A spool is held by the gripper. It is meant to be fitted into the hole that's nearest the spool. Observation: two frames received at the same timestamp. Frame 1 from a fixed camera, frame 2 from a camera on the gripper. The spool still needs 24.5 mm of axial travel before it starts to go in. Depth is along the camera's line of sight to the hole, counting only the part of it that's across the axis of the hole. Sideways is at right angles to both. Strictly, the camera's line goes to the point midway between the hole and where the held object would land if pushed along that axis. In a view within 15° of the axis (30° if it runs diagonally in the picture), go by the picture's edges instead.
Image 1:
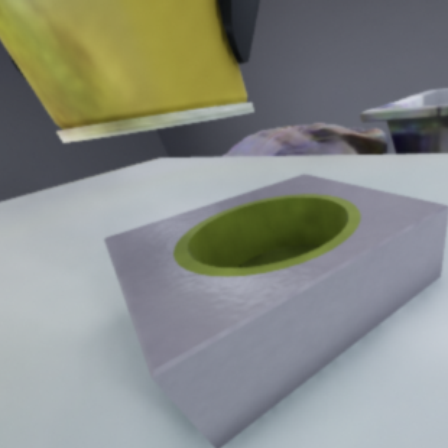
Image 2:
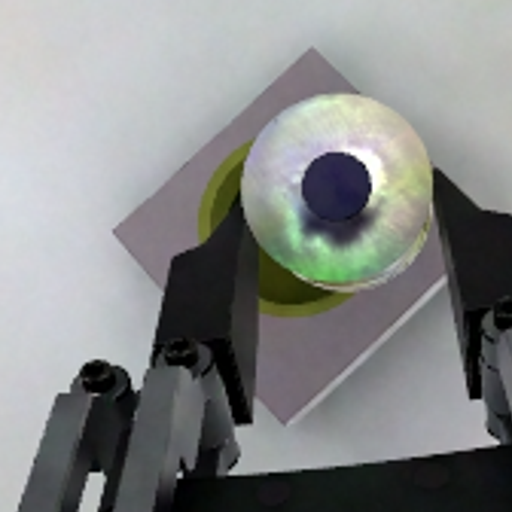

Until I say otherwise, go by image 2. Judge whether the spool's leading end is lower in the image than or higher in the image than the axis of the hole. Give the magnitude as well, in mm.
Lower, 1.2 mm
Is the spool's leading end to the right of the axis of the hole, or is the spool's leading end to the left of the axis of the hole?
Right
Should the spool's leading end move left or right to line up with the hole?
Left
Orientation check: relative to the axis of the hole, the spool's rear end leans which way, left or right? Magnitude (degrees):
Right, 1.2°
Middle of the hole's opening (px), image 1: [270, 224]
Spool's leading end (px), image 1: [169, 125]
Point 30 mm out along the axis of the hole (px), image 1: [229, 84]
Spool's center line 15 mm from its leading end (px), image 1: [128, 33]
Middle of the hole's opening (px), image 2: [291, 221]
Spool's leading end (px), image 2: [347, 208]
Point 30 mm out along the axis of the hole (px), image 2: [270, 200]
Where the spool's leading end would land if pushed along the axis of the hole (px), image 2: [357, 224]
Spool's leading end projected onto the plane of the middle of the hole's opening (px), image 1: [214, 228]
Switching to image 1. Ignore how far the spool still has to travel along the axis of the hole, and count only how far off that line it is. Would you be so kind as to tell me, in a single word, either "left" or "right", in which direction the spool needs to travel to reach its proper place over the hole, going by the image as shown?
right
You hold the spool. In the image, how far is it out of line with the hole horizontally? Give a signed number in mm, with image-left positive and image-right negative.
+14.3 mm
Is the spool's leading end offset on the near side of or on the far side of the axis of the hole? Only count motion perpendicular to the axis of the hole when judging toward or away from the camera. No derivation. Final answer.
Far side
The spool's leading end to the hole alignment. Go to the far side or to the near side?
Near side
